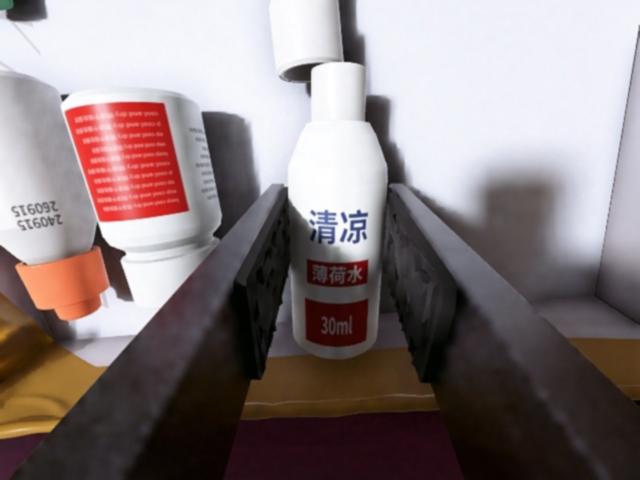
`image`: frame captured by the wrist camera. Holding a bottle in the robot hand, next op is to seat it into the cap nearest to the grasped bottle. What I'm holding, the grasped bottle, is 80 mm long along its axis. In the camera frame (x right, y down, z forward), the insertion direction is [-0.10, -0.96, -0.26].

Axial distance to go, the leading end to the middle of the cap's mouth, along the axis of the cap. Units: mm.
1 mm

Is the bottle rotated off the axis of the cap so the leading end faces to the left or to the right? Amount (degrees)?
right, 6 degrees

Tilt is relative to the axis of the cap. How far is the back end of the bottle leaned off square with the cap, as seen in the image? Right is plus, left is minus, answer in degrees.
-6°

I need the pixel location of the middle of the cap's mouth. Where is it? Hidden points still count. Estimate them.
(310, 73)

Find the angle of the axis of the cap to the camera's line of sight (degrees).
75 degrees

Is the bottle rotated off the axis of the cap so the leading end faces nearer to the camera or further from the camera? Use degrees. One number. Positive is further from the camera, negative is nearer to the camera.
-1

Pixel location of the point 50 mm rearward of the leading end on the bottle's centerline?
(335, 251)

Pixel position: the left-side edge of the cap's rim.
(284, 76)

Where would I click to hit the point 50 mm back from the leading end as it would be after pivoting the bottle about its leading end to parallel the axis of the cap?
(352, 252)

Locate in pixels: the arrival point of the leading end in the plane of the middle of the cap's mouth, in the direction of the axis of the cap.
(338, 64)

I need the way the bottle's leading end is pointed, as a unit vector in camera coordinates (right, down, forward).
[0.00, -0.96, -0.29]

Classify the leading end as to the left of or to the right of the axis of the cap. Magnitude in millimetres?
right, 8 mm

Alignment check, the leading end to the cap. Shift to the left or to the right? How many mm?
left, 8 mm

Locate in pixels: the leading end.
(338, 70)

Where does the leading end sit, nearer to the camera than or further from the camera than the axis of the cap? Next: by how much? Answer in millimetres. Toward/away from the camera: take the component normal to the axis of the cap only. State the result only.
nearer, 5 mm

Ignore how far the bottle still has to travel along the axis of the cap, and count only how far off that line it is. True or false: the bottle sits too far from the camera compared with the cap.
False

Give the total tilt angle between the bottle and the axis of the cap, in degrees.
6 degrees
